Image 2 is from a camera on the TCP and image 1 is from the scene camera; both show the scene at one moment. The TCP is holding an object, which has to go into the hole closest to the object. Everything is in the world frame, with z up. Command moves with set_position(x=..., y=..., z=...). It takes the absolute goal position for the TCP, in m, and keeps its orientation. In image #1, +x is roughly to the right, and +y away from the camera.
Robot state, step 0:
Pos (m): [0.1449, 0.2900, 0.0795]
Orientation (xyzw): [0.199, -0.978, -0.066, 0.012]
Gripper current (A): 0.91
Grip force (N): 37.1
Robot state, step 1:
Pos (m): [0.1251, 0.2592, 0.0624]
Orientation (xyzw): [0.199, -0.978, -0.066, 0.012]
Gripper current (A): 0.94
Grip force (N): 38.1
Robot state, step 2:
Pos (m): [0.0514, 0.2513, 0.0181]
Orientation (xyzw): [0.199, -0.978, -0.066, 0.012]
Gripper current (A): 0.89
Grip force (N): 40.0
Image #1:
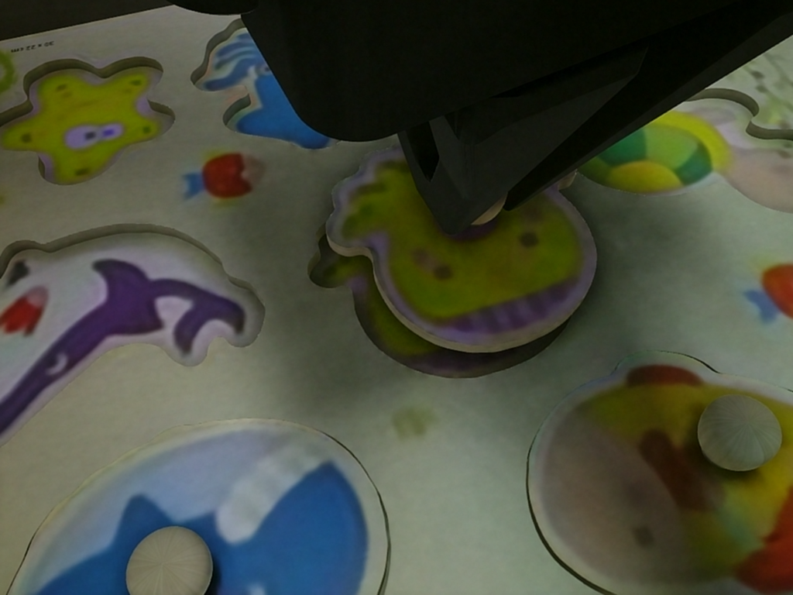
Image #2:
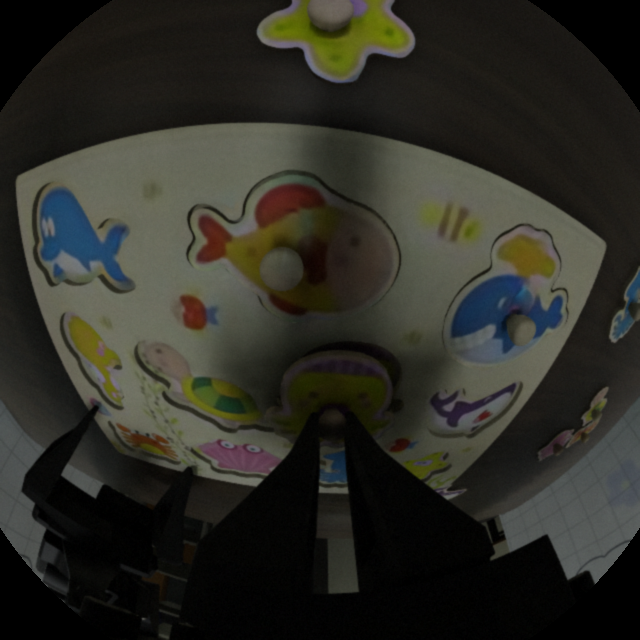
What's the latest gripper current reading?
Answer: 0.89 A

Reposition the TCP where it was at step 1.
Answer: set_position(x=0.1251, y=0.2592, z=0.0624)
